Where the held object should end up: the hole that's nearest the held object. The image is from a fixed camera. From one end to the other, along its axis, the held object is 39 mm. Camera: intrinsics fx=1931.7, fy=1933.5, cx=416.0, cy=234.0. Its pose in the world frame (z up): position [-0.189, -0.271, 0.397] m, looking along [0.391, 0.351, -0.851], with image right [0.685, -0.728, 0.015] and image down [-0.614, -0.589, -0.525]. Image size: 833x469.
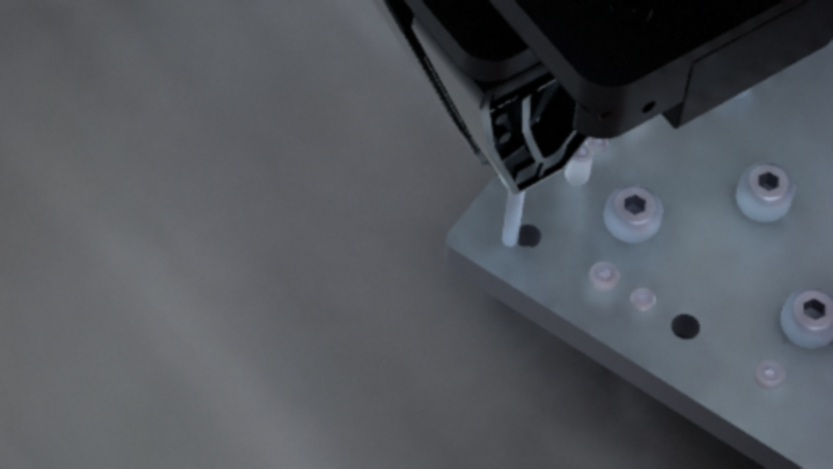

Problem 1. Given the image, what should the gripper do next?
Shift the held object 0.0037 m right and 0.0032 m farther from the camera. Then push it straight in.
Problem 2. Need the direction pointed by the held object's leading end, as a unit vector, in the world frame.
[-0.01, 0.01, -1.00]
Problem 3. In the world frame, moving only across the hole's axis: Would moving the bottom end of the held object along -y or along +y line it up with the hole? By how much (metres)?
0.0011 m -y
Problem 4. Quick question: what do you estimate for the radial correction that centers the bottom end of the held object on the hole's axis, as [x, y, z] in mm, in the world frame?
[4.8, -1.1, 0.0]
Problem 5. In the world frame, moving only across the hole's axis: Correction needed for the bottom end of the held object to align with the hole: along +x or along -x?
+x
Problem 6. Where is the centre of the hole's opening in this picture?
(527, 236)
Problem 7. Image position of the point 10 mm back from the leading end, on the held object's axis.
(513, 216)
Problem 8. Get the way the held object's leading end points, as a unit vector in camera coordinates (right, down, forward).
[-0.03, 0.52, 0.85]
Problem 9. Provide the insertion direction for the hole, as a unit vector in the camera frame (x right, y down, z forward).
[-0.01, 0.53, 0.85]
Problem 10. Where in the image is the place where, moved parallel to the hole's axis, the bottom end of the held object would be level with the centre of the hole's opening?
(509, 246)
